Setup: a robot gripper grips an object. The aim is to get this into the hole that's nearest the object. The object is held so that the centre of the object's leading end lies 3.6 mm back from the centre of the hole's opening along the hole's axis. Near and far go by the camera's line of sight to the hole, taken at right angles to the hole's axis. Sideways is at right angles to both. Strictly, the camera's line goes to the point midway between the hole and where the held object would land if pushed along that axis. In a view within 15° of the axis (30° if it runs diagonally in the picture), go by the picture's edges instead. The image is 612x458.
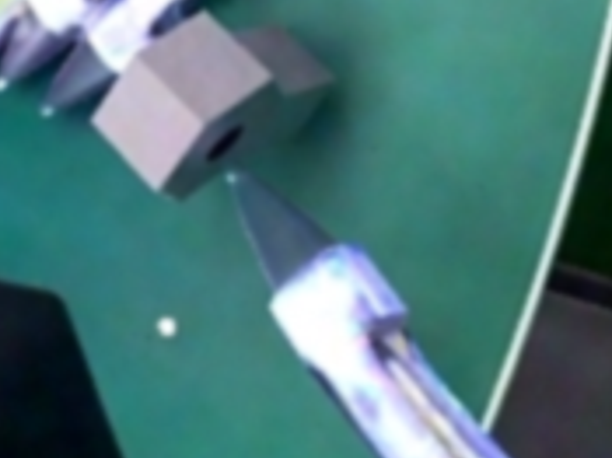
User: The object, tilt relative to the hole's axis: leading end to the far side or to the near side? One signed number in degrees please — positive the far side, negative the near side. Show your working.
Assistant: If it were straight, the object would be seen about 76° from end-on
It's seen about 64° from end-on
Its tail end leans 76 - 64 = 12° to the near side, so its leading end points to the far side
Answer: 12
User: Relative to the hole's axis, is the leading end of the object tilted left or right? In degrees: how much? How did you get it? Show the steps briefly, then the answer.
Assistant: Leading end at (227, 162)
50 mm back along its center line: (367, 334)
If it were straight, that would be at (388, 324)
The difference has a component of 20.7 px left
At about 4.97 px/mm, that's 20.7 / 4.97 = 4.2 mm
Its tail end leans asin(4.2 / 50) = 5° that way, so its leading end points right
Answer: 5 degrees right
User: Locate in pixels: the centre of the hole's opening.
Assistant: (225, 143)
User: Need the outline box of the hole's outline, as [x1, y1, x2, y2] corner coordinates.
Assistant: [206, 125, 243, 161]
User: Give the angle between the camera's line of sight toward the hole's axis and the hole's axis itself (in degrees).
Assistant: 75
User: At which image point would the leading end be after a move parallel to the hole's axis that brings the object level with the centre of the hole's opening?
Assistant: (217, 151)
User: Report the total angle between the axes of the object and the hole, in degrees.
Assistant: 13
